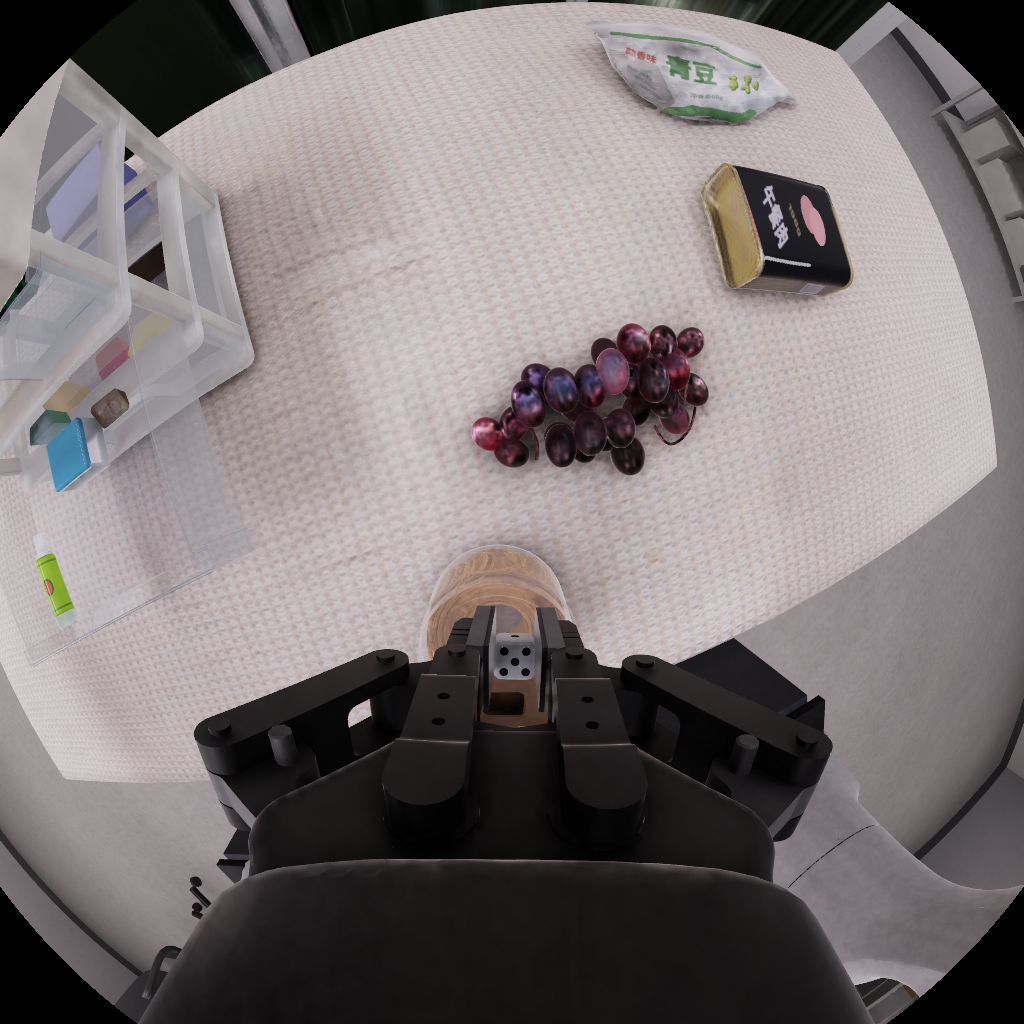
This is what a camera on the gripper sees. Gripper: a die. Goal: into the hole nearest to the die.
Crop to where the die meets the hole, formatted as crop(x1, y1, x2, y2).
crop(450, 620, 580, 750)
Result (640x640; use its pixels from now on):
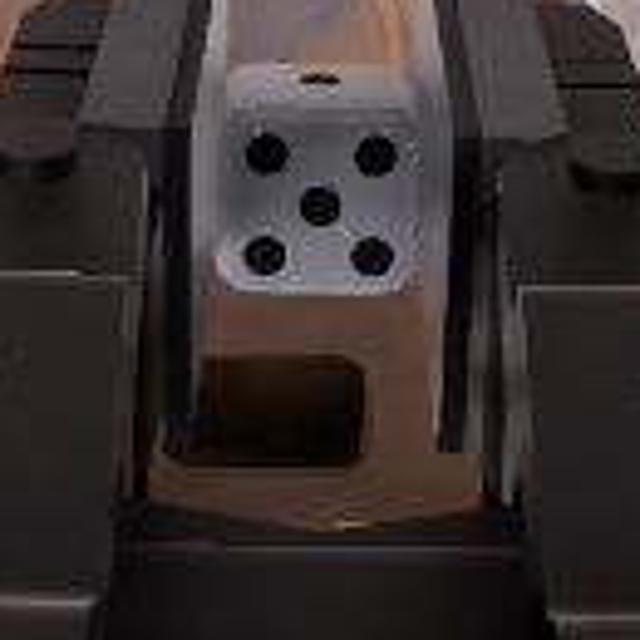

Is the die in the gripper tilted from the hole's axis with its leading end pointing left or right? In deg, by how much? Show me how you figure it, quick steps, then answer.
Leading end at (313, 270)
10 mm back along its center line: (317, 146)
If it were straight, that would be at (316, 154)
The difference has a component of 0.8 px right
At about 13.38 px/mm, that's 0.8 / 13.38 = 0.1 mm
Its back end leans asin(0.1 / 10) = 1° that way, so its leading end points left
Answer: 1° left

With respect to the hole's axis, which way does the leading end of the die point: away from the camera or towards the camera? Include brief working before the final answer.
Leading end at (313, 270)
10 mm back along its center line: (317, 146)
If it were straight, that would be at (316, 154)
The difference has a component of 9.7 px away from the camera
At about 5.78 px/mm, that's 9.7 / 5.78 = 1.7 mm
Its back end leans asin(1.7 / 10) = 10° that way, so its leading end points towards the camera
Answer: Towards

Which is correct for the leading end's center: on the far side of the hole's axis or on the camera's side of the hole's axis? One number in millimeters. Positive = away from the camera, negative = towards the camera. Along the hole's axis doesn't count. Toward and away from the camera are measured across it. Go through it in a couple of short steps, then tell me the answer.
Leading end at (313, 270), hole at (265, 409)
Gap along the axis ≈ 10.2 mm
Pushed straight in, it lands at (311, 380)
Its miss has a component of 29.6 px away from the camera
Scale that way ≈ 6.78 px/mm
Offset = 29.6 / 6.78 = 4.4 mm
Answer: 4.4

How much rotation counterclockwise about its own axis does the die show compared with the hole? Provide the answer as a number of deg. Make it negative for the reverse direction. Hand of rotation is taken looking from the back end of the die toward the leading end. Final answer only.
-2
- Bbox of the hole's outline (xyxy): [160, 354, 380, 467]
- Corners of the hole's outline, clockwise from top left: (160, 356), (361, 354), (380, 464), (161, 467)
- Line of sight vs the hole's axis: 57°
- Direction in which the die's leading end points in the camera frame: [-0.02, 1.00, -0.03]
